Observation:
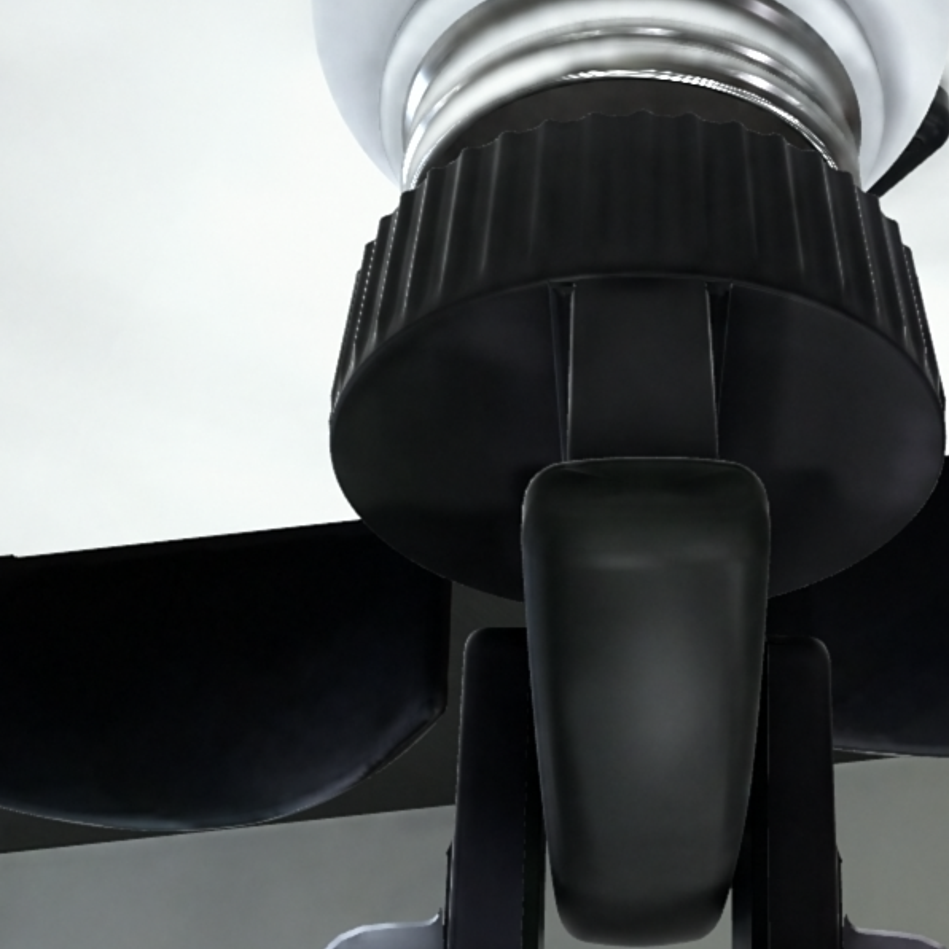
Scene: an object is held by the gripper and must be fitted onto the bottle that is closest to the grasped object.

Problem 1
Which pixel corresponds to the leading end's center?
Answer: [636, 325]
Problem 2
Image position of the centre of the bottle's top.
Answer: [629, 241]
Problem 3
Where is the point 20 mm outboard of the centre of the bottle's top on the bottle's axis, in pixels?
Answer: [628, 371]
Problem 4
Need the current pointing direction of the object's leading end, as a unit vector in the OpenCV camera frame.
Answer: [0.00, -0.83, 0.56]
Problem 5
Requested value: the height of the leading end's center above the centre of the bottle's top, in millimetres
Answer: 14 mm
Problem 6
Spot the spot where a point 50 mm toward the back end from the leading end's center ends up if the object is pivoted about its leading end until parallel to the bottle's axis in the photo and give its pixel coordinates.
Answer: [635, 720]
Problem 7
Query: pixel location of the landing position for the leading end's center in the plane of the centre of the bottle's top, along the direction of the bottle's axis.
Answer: [636, 239]
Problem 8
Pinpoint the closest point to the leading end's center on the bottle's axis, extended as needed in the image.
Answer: [628, 327]
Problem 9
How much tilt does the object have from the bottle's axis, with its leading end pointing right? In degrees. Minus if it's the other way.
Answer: -1
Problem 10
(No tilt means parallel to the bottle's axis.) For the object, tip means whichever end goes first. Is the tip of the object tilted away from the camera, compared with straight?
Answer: Yes
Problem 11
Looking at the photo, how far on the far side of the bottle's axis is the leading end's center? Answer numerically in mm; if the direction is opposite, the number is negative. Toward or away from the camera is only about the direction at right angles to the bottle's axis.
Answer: 0
